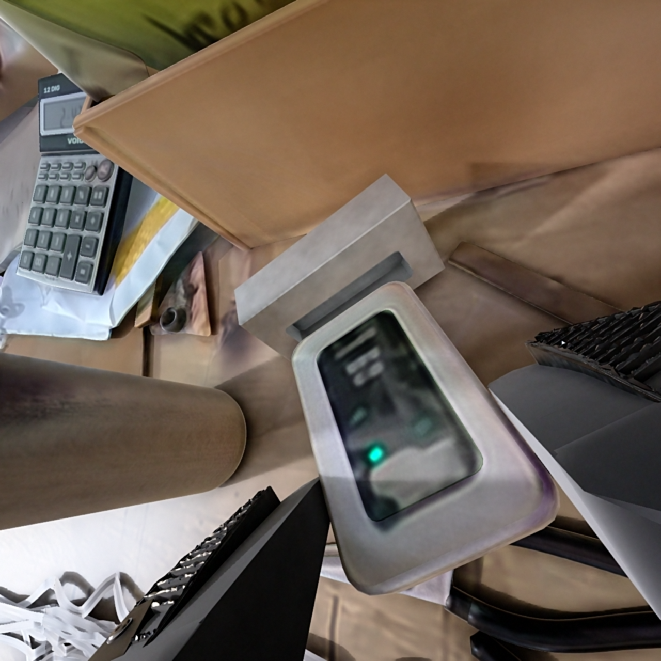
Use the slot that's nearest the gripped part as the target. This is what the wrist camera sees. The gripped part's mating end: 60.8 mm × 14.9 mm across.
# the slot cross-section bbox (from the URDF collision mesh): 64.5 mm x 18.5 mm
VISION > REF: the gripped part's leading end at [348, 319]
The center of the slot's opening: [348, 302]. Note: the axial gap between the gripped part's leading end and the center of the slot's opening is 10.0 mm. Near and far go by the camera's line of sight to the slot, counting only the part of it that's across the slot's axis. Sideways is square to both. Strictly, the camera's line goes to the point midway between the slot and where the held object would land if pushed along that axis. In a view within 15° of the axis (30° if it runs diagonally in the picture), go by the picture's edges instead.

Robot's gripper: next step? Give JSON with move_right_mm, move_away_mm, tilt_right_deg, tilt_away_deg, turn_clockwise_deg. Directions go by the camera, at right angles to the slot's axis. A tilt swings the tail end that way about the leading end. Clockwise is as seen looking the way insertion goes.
{"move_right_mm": 3.8, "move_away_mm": -0.1, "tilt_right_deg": 0, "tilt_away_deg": 1, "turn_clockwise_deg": 0}
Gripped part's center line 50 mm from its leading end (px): [390, 412]
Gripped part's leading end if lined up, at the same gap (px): [355, 316]
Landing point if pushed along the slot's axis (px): [341, 305]
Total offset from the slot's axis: 3.8 mm
